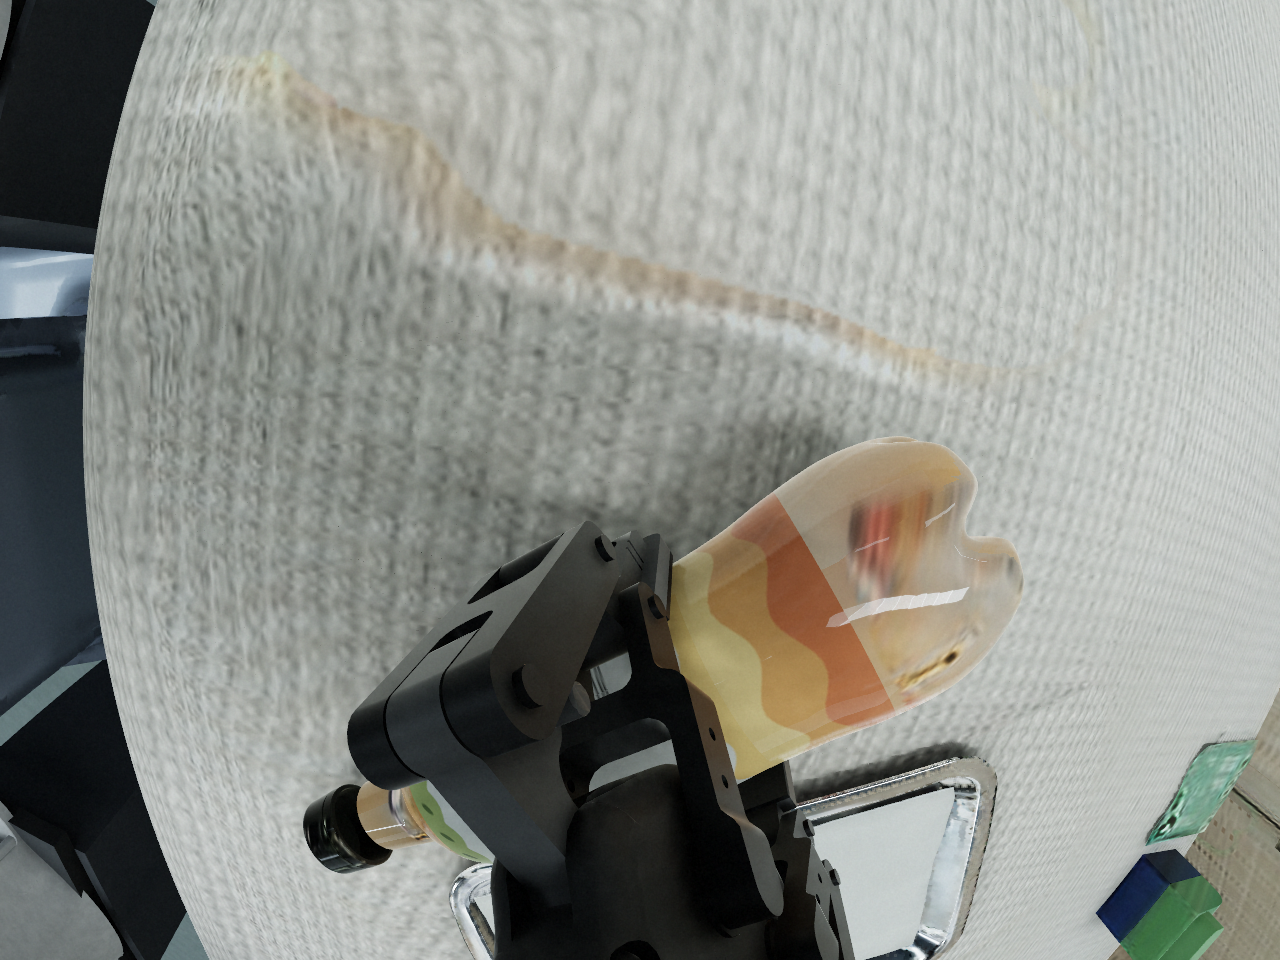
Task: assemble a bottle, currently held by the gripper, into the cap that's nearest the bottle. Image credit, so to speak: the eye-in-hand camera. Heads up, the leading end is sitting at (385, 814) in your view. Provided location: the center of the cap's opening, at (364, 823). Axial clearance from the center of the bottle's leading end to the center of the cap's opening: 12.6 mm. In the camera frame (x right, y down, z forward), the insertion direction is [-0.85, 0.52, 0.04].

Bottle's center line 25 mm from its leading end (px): (435, 795)
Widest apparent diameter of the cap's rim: 79 px
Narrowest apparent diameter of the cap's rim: 48 px
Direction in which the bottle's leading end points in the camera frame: [-0.85, 0.51, 0.15]
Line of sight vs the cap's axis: 50°
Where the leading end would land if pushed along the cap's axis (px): (361, 824)

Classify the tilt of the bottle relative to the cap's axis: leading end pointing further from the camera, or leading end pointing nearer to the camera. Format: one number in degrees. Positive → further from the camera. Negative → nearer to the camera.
6

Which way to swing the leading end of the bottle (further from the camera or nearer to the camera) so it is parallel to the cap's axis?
Nearer

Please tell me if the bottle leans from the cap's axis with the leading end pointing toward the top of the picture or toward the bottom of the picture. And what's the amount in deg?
2° up

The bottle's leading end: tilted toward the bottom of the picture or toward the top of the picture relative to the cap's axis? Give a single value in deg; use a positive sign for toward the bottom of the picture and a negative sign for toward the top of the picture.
-2

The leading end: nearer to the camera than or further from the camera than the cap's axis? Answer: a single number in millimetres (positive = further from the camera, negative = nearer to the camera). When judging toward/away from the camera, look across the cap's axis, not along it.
-2

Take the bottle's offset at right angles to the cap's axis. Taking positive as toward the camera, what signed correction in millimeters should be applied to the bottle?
-2 mm
